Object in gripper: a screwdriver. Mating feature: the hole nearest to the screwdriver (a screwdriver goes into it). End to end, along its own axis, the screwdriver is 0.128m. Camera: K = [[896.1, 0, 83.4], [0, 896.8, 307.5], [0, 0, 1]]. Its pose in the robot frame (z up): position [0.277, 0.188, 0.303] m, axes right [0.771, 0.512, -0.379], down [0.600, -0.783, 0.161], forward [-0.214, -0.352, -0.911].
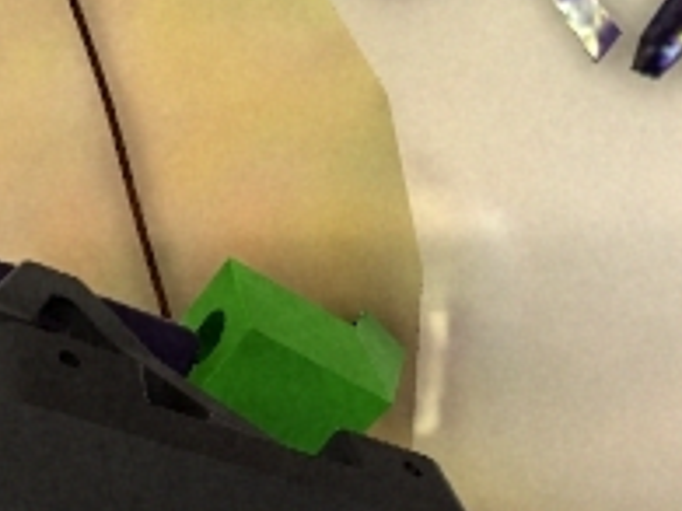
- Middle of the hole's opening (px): (207, 336)
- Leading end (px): (191, 357)
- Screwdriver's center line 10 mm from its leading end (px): (153, 343)
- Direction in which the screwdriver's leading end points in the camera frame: [0.91, 0.33, 0.27]
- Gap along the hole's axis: 1.6 mm
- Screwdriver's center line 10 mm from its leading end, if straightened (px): (155, 338)
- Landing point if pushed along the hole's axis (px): (197, 359)
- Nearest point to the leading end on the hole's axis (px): (202, 333)
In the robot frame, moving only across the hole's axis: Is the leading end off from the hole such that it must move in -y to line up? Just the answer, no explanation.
No
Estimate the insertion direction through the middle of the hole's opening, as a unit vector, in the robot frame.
[0.87, 0.00, -0.49]
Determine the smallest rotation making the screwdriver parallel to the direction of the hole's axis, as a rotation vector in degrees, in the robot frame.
[-3, -3, -6]
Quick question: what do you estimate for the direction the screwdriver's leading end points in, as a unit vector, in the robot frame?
[0.84, 0.11, -0.54]
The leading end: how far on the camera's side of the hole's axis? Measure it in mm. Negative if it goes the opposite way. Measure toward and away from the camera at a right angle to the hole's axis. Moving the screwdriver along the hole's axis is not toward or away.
1.1
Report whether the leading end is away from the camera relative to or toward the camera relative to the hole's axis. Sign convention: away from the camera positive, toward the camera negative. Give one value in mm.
-1.1
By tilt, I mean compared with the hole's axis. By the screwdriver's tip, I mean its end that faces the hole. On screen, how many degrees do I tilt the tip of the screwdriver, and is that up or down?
7°, down
